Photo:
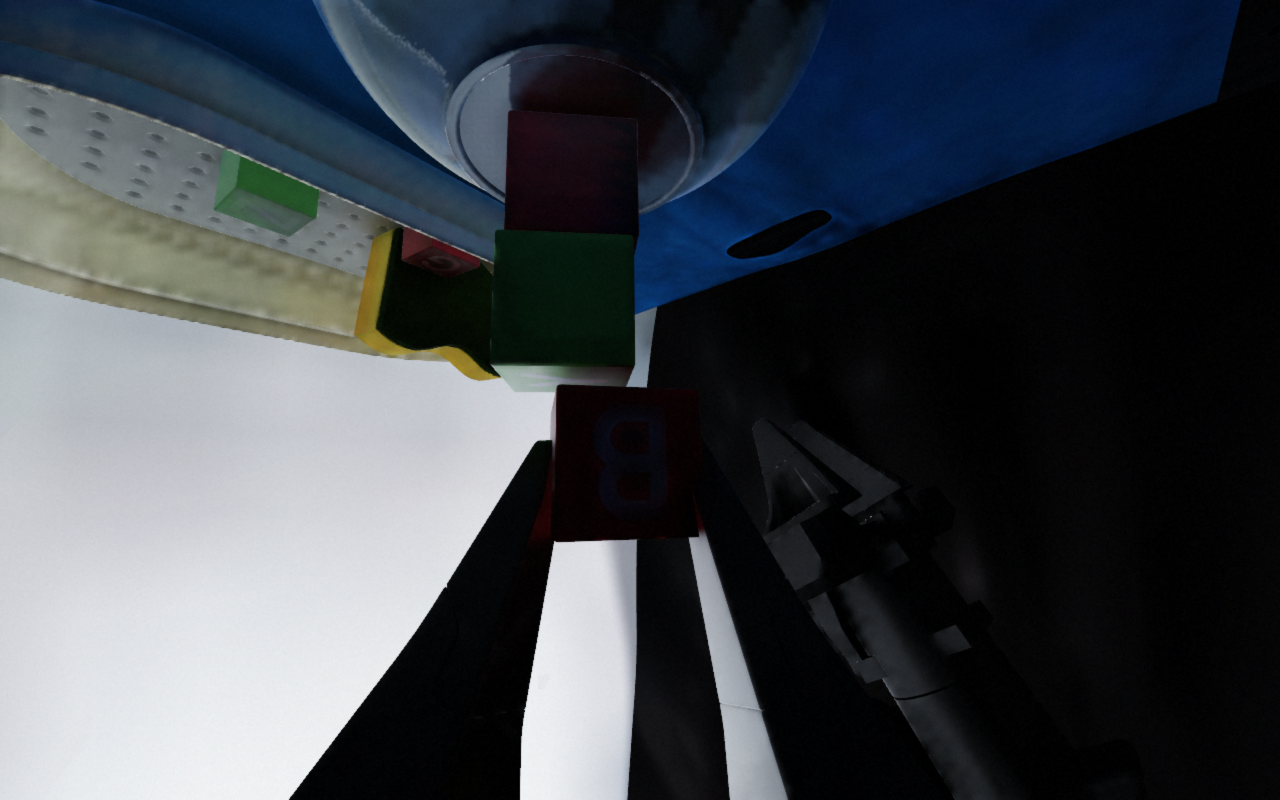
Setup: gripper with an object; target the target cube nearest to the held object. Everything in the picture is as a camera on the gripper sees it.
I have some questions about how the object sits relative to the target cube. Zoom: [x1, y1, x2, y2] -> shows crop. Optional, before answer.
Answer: [370, 140, 880, 650]
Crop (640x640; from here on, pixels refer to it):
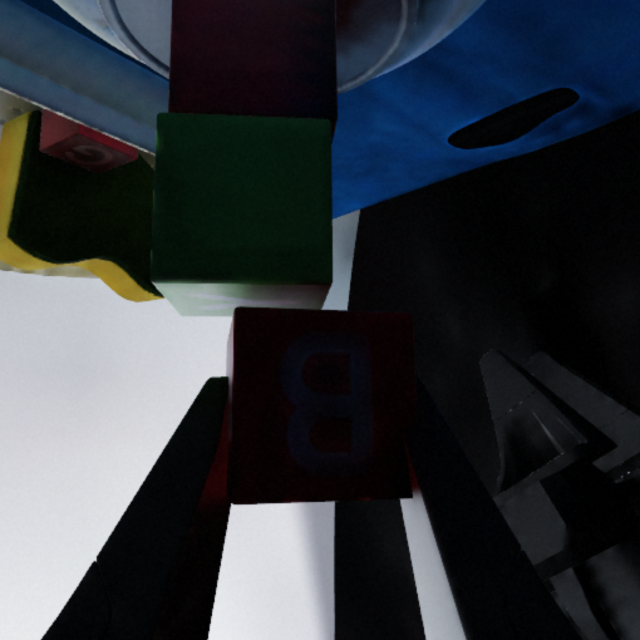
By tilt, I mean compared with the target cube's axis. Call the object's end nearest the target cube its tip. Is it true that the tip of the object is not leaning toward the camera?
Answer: Yes
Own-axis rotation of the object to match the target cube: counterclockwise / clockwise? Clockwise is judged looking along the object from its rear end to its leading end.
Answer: Counterclockwise
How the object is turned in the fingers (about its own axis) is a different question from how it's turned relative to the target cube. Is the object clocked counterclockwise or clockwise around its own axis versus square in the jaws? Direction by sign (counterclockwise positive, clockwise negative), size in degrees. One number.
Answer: -12
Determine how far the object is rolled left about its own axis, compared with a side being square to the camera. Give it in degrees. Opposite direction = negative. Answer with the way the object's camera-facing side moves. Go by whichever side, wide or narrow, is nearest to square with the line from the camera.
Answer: -10
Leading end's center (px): (310, 327)
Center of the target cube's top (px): (246, 302)
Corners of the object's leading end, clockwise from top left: (233, 304), (414, 311), (366, 343), (226, 340)
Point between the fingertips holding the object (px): (325, 381)
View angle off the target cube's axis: 78 degrees
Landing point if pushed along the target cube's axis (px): (310, 302)
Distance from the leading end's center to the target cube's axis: 11.8 mm
